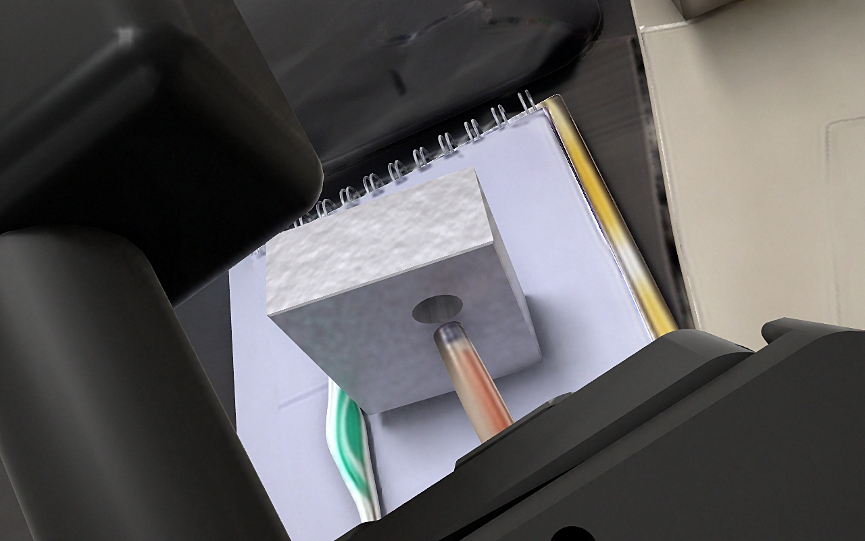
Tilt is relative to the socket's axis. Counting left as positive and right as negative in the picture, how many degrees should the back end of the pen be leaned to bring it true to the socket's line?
12.3°
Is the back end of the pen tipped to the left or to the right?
right
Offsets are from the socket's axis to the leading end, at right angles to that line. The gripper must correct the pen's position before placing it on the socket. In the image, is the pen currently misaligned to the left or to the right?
To the right
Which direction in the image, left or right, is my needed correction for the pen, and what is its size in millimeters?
Left, 1.6 mm
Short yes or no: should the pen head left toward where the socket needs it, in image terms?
Yes
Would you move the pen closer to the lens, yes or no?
Yes
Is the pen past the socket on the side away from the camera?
Yes
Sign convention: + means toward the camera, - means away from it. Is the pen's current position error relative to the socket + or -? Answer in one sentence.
The error is -.
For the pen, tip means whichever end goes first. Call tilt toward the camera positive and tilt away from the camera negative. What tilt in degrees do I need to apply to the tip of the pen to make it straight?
+7.5°
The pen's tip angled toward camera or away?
away
